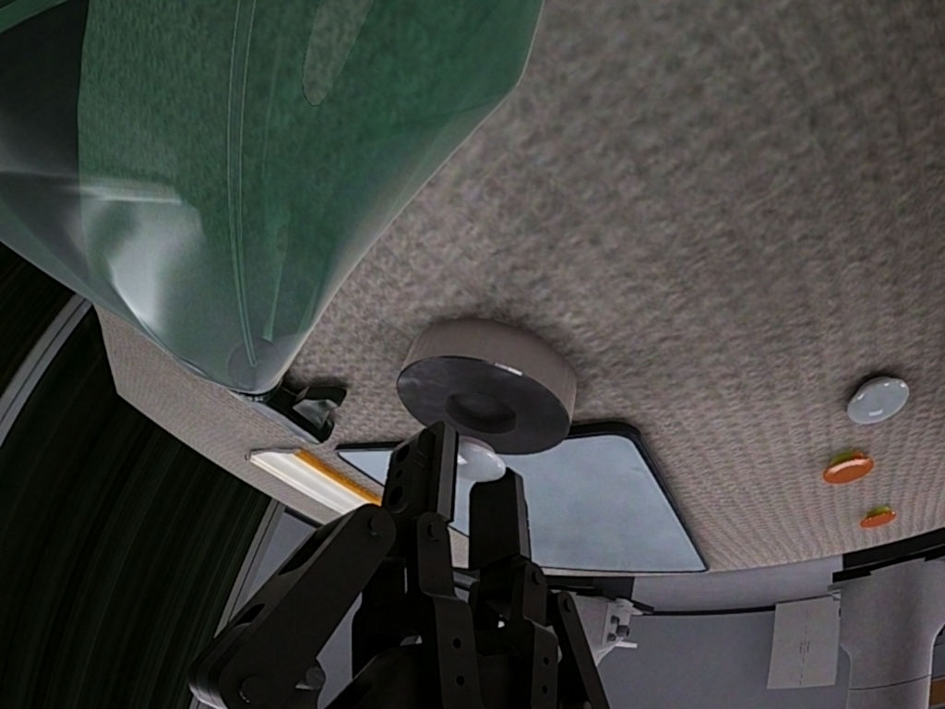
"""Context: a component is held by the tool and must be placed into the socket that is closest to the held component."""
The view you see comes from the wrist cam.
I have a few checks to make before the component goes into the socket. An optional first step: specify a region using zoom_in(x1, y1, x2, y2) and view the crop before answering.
zoom_in(390, 370, 540, 520)
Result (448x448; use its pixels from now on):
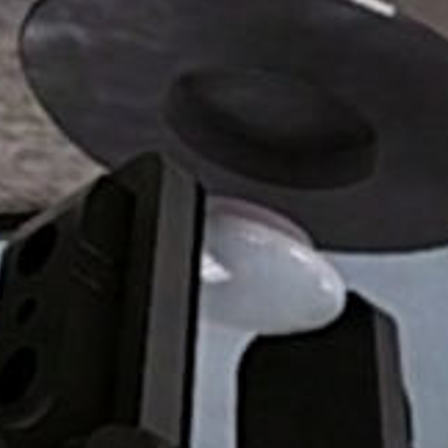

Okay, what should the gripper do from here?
Move the component 3.2 mm farther from the camera. Then push it straight in.
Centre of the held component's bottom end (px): (237, 235)
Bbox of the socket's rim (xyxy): [161, 67, 381, 190]
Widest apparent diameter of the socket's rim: 227 px
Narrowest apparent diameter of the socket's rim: 109 px
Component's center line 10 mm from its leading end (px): (216, 306)
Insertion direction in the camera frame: [0.27, -0.76, 0.59]
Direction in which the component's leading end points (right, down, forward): [0.25, -0.75, 0.61]
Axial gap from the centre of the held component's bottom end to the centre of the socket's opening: 17.1 mm
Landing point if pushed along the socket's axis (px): (272, 121)
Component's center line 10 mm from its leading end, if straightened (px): (215, 307)
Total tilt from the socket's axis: 2°
